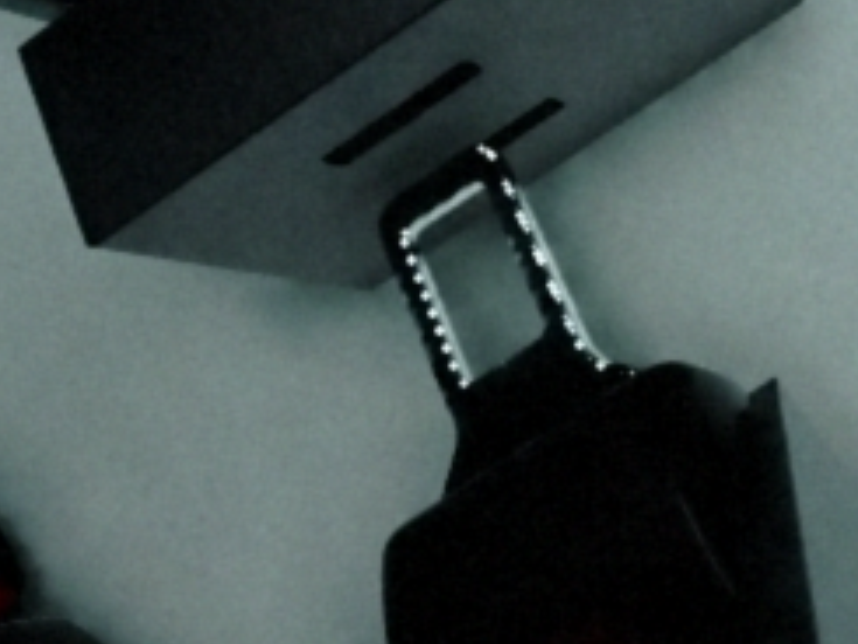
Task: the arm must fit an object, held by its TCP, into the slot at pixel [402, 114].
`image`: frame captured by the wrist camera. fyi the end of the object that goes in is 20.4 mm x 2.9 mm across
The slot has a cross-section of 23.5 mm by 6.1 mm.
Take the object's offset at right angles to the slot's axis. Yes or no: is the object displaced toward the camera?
No

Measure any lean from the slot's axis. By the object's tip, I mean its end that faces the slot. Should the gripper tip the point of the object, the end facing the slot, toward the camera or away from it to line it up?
Toward the camera

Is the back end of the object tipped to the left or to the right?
left
